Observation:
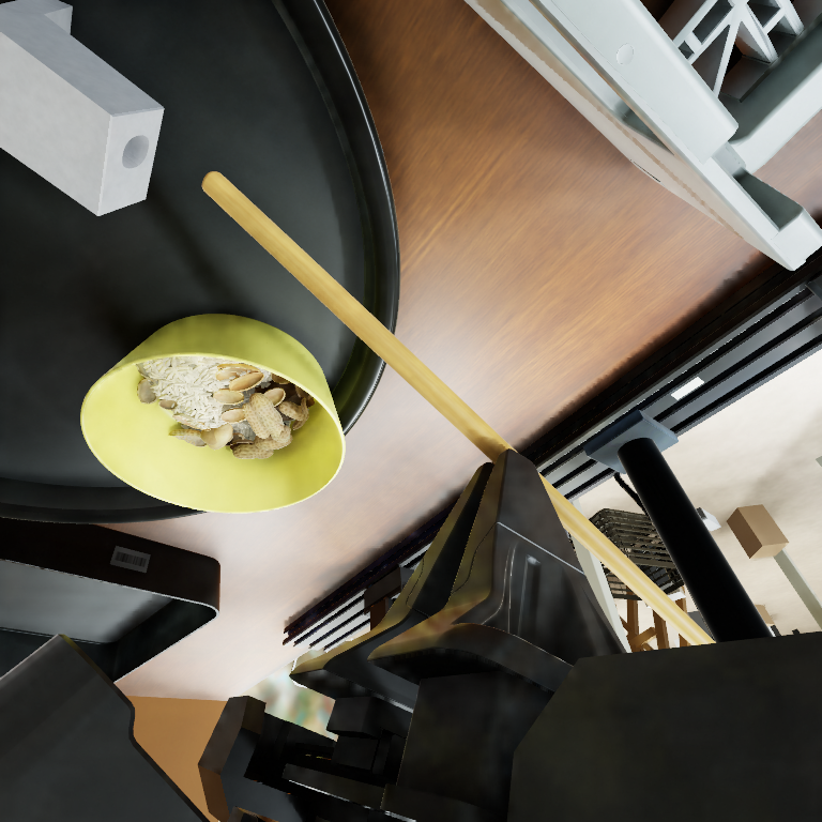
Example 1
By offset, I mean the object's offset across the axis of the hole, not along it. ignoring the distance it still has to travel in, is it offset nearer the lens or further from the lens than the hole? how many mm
nearer the lens, 3 mm

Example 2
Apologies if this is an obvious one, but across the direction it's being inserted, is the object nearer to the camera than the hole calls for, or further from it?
nearer

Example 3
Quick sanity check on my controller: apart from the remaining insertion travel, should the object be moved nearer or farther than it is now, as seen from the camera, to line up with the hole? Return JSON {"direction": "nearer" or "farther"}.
{"direction": "farther"}

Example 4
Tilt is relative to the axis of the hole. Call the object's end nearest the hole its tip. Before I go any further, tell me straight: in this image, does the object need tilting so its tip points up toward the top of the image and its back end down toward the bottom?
No

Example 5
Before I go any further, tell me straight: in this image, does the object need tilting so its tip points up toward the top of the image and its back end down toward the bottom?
No

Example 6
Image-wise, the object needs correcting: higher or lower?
Lower

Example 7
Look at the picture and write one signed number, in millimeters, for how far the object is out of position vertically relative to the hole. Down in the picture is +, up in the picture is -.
-7 mm

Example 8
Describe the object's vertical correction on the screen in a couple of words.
Move it down

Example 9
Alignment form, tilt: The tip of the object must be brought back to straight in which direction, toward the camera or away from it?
The tip must be brought back 8° toward the camera.
